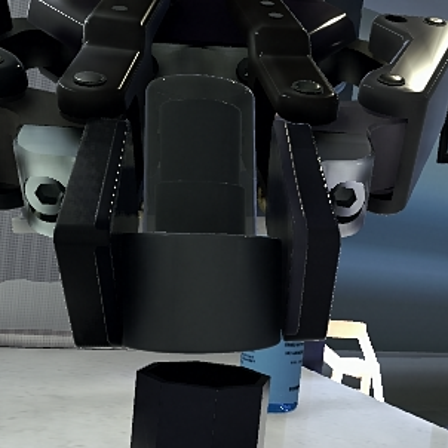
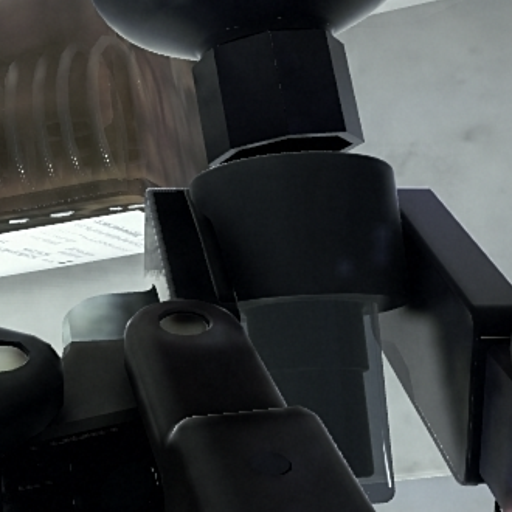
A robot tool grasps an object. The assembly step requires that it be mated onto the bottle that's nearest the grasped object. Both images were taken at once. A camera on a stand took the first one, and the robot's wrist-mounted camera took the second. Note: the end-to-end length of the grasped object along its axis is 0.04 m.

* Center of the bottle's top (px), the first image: (205, 373)
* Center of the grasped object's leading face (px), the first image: (201, 342)
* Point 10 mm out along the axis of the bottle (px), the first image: (210, 310)
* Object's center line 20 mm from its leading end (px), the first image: (201, 218)
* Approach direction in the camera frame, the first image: [-0.11, 0.99, 0.10]
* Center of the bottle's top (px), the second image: (284, 153)
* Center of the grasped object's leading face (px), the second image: (289, 176)
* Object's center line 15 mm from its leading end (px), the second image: (301, 292)
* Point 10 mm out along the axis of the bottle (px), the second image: (298, 226)
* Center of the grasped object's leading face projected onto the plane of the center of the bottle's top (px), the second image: (283, 146)
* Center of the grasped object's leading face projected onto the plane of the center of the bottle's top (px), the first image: (198, 367)
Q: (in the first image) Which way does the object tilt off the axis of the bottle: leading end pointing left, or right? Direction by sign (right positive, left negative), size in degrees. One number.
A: 5.0
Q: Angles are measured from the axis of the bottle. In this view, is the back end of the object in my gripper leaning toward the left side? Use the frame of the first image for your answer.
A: Yes
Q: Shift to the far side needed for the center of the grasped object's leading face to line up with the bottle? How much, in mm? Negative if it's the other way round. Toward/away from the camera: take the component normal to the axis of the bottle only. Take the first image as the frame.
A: -4.5
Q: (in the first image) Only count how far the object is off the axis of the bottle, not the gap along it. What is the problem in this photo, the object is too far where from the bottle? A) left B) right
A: A
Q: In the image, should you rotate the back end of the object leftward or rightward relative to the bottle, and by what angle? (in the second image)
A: Rightward, 4.6°
